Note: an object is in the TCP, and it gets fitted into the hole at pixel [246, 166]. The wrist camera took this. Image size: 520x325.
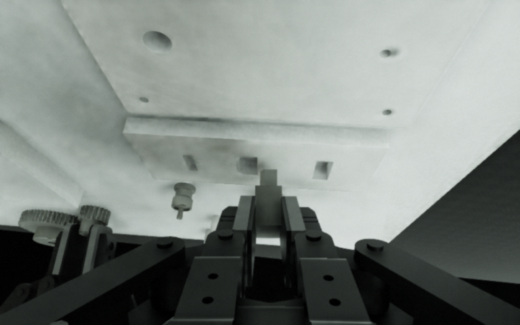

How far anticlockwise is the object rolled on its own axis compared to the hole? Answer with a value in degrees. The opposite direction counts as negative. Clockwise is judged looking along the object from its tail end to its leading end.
0
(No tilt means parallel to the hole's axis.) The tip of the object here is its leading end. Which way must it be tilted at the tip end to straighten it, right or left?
right
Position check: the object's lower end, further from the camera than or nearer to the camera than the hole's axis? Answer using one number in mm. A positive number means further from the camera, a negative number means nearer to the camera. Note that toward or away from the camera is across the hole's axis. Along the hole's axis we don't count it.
-4.9
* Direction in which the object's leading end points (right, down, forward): [0.02, -0.90, 0.44]
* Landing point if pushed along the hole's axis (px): (269, 163)
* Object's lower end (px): (268, 176)
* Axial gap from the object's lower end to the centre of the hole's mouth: 7.0 mm
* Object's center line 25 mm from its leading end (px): (268, 228)
